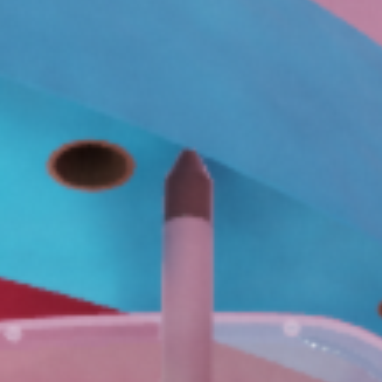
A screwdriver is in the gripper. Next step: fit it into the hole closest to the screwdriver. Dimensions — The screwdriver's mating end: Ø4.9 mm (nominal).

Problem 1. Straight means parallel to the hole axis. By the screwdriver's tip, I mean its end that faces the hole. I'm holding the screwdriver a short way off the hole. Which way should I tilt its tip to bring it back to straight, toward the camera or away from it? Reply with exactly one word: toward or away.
away
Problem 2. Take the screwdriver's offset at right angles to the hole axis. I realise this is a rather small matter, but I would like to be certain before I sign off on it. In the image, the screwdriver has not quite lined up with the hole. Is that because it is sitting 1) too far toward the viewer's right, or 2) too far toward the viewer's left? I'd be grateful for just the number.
1
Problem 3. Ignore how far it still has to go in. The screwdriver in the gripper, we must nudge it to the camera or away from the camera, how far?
Away from the camera, 3.7 mm.
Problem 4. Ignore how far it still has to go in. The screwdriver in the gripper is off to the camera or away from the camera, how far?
To the camera, 3.7 mm.
